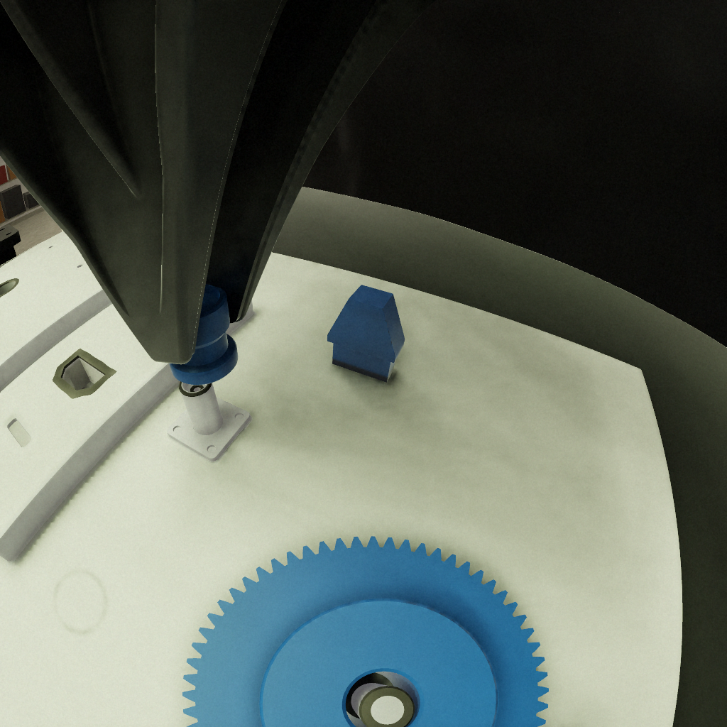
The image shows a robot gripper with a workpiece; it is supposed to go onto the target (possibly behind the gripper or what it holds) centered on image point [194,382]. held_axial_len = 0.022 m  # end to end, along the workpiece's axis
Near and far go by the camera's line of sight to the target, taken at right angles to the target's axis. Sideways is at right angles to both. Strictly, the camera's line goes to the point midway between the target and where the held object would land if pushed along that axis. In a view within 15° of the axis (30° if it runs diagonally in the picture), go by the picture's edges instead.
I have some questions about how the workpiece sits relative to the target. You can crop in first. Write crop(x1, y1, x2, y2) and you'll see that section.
crop(140, 310, 290, 460)
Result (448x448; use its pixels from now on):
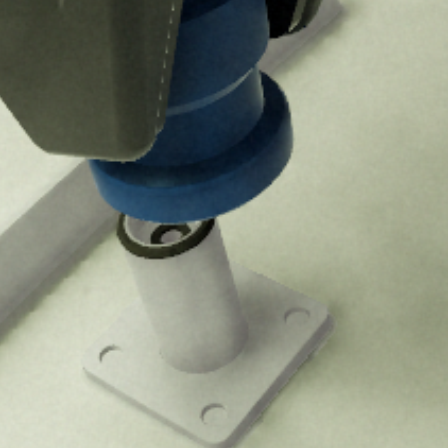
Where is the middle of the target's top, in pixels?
(164, 215)
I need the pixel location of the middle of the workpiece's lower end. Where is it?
(193, 156)
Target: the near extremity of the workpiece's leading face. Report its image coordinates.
(214, 223)
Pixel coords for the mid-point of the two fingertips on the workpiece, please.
(188, 80)
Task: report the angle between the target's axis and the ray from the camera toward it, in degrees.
48
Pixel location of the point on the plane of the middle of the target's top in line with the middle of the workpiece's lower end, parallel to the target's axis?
(219, 252)
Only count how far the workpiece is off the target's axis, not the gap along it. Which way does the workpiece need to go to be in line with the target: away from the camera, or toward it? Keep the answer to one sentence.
It needs to go away from the camera.
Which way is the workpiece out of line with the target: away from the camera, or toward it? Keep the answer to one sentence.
It is out of line toward the camera.
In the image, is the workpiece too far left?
No
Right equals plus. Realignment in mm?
-3.4 mm
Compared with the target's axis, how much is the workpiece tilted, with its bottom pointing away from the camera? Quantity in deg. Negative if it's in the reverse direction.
-1
